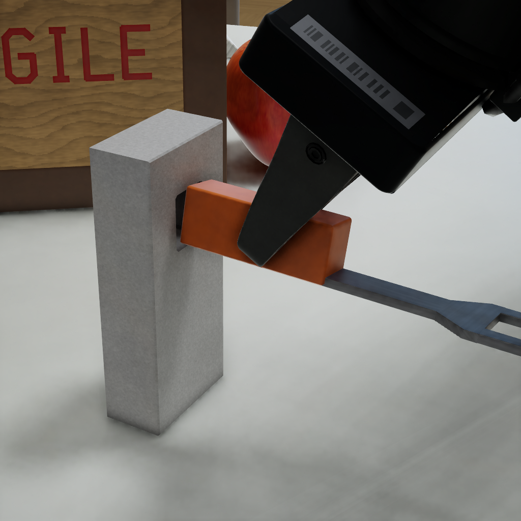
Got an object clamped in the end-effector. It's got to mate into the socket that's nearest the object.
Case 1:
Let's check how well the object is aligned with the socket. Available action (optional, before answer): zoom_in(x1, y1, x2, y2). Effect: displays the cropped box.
zoom_in(140, 110, 400, 370)
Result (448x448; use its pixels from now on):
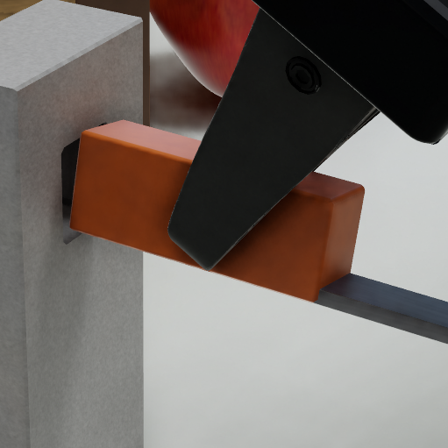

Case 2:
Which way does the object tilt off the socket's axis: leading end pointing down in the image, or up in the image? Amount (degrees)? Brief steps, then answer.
Leading end at (94, 173)
50 mm back along its center line: (326, 240)
If it were straight, that would be at (326, 232)
The difference has a component of 7.2 px down in the image
At about 5.51 px/mm, that's 7.2 / 5.51 = 1.3 mm
Its back end leans asin(1.3 / 50) = 1° that way, so its leading end points up in the image
So: 1 deg up

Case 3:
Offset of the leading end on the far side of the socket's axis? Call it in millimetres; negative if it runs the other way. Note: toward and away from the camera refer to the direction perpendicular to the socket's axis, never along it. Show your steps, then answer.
Leading end at (94, 173), socket at (86, 183)
Gap along the axis ≈ 2.3 mm
Pushed straight in, it lands at (84, 170)
Its miss has a component of 4.9 px closer to the camera
Scale that way ≈ 2.57 px/mm
Offset = 4.9 / 2.57 = 1.9 mm
So: -1.9

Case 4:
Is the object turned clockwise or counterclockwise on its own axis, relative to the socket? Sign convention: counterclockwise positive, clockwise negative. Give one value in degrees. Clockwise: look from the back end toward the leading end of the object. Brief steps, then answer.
Across its leading end, its midline runs from (87, 221) to (100, 123)
Matched to the socket, that would run from (93, 218) to (94, 126)
So it's rolled about 12° clockwise
So: -12

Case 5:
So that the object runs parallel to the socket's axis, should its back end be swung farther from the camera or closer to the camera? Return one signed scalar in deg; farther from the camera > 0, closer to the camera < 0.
-1

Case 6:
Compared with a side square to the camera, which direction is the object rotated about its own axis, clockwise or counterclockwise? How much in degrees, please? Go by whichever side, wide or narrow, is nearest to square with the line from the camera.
18 deg counterclockwise

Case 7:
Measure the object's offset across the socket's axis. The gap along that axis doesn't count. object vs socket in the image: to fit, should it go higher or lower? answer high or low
low

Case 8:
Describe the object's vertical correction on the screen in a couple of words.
Move it down
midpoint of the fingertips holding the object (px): (217, 226)
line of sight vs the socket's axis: 60 deg
